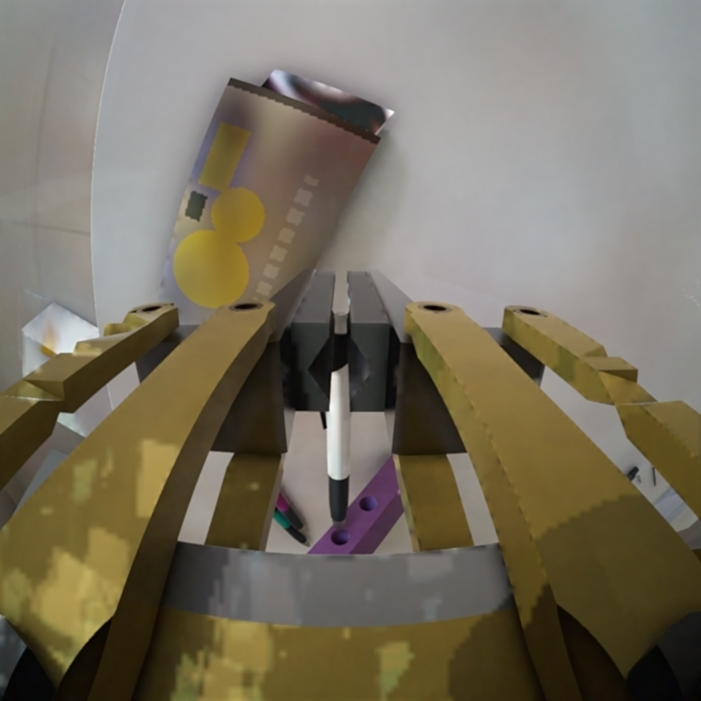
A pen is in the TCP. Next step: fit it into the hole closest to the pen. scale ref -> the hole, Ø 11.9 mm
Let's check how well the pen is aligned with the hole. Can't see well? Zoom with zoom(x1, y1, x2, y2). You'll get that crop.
zoom(290, 460, 390, 560)
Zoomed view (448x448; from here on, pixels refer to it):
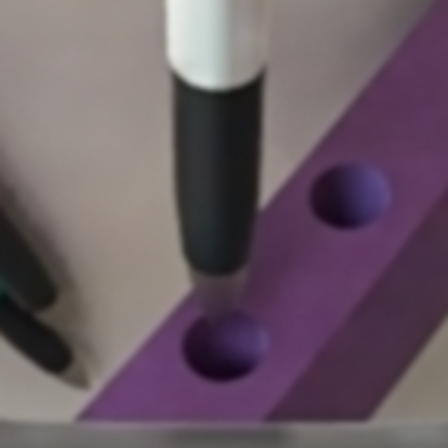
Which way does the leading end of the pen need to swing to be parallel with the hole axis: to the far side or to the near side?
far side
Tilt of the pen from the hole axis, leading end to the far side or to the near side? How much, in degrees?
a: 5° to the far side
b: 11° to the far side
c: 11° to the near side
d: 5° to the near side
d
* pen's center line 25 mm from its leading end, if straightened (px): (192, 232)
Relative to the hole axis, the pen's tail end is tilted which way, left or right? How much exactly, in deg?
8° right
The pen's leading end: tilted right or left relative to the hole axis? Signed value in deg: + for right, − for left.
-8
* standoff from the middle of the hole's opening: 7.0 mm
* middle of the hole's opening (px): (223, 345)
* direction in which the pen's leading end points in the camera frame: [-0.03, 0.89, 0.45]
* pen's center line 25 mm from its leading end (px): (217, 214)
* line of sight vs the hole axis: 27°
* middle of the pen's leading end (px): (216, 322)
